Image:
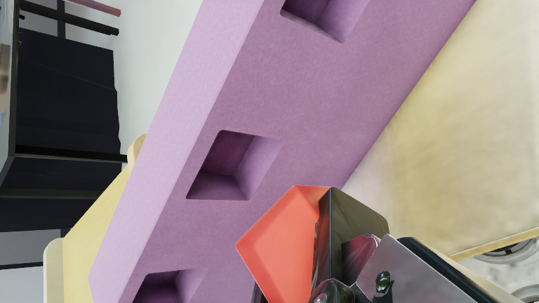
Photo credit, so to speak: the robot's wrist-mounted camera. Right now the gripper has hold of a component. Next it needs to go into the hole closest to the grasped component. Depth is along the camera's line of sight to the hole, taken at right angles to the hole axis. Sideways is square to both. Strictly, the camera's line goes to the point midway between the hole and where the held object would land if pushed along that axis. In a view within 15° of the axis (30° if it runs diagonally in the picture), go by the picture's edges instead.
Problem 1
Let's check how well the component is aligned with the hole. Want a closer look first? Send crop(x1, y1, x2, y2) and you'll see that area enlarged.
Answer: crop(180, 60, 410, 290)
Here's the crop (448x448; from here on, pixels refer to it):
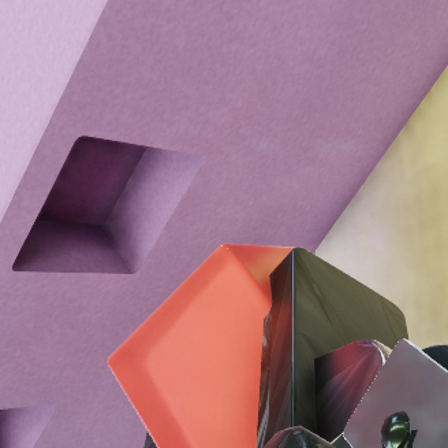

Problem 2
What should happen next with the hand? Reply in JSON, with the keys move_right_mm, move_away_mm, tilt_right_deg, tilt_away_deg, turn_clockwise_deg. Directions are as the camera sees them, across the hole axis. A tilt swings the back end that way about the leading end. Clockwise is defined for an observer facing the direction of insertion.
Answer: {"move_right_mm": -5.3, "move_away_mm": 0.0, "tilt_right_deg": 1, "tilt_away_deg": -13, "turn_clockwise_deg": -10}

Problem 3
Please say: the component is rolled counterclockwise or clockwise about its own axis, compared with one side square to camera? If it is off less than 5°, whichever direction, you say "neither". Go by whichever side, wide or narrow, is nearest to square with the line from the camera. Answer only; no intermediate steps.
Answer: Counterclockwise

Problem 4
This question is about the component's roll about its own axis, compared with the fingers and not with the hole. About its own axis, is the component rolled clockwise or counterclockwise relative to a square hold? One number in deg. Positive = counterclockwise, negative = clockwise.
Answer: -10

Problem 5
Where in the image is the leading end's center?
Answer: (207, 299)

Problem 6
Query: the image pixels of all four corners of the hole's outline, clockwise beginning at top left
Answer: (78, 134), (206, 156), (136, 274), (9, 271)

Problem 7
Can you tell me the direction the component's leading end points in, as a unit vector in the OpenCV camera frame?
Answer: [-0.54, -0.72, 0.45]

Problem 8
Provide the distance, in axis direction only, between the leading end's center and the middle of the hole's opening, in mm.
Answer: 28.5 mm

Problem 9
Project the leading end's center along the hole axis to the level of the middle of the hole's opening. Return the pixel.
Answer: (133, 196)
